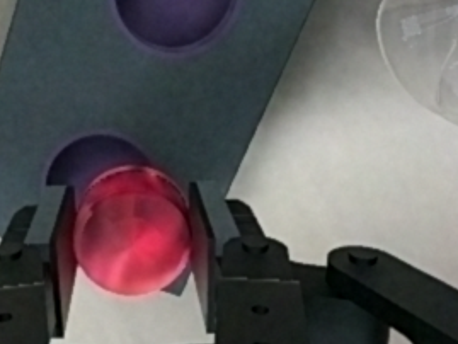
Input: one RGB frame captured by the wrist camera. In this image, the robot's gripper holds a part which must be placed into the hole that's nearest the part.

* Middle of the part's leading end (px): [132, 218]
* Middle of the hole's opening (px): [101, 188]
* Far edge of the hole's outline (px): [97, 239]
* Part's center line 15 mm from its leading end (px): [132, 243]
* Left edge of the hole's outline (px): [44, 184]
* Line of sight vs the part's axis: 24°
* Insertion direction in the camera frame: [0.01, -0.35, 0.94]
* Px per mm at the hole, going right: 3.4
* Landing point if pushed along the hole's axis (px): [133, 194]
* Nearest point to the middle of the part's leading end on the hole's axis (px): [97, 213]
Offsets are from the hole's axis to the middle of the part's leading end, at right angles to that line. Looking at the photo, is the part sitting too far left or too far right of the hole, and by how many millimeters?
Too far right, 10 mm
